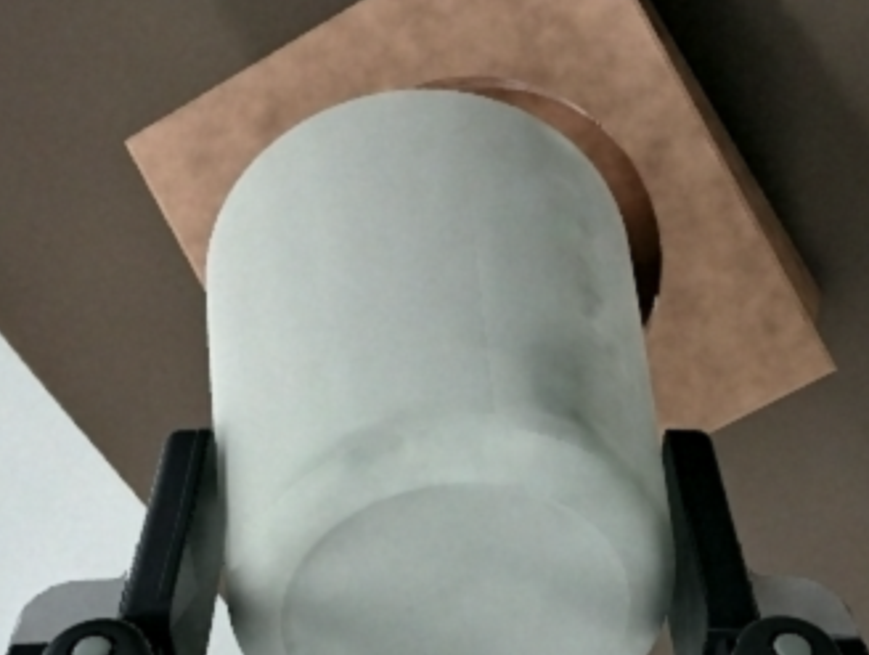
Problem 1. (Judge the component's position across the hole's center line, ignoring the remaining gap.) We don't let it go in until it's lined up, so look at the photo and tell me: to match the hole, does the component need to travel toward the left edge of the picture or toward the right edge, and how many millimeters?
Toward the right edge, 3 mm
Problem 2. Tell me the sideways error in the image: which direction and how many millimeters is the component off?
Left, 3 mm
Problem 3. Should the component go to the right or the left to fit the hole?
It should go to the right.
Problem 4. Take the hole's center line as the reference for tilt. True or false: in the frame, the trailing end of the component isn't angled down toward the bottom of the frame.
False
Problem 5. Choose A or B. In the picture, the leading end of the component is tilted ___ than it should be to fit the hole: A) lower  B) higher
B
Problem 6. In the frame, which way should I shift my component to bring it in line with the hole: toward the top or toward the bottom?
top
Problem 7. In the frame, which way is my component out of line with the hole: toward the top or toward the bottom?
bottom
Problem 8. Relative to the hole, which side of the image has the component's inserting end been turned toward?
Left
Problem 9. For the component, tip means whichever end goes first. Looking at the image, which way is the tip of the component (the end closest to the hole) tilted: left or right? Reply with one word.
left
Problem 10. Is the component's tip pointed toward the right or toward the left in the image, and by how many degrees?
Toward the left, 12°
